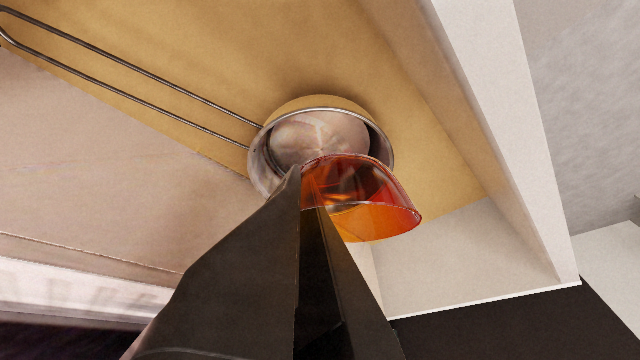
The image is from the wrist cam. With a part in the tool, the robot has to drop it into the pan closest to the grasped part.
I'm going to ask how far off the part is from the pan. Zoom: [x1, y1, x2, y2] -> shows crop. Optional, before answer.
[190, 20, 510, 340]
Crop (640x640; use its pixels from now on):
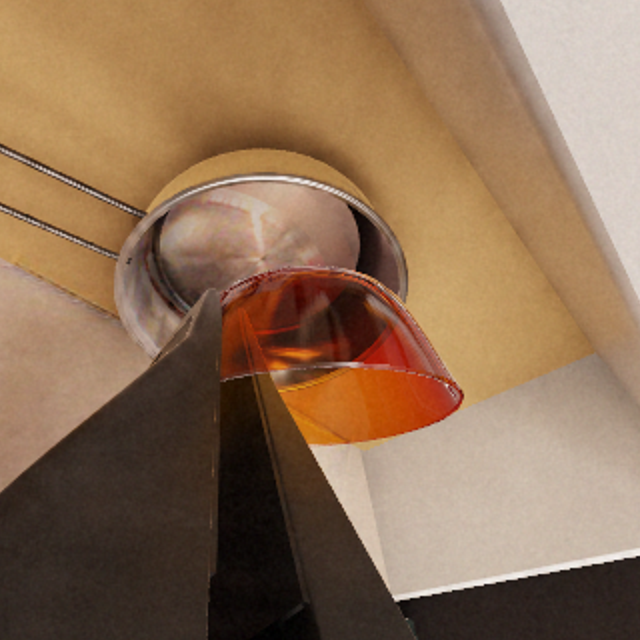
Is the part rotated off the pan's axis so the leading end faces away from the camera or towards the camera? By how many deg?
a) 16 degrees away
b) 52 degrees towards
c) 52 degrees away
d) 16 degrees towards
d
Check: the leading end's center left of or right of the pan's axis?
Right
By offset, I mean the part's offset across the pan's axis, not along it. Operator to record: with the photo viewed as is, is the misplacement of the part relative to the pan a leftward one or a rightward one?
Rightward
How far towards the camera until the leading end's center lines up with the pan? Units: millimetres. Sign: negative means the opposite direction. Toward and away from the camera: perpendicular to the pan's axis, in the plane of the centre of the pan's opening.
-9.4
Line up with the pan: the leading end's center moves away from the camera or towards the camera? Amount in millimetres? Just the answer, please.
Away, 9.4 mm
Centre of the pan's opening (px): [261, 313]
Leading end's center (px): [298, 311]
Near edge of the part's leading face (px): [298, 261]
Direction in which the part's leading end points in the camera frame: [-0.02, -0.88, 0.48]
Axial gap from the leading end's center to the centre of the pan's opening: 10.3 mm
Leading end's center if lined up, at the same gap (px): [262, 334]
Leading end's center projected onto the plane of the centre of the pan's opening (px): [295, 289]
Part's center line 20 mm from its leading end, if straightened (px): [304, 361]
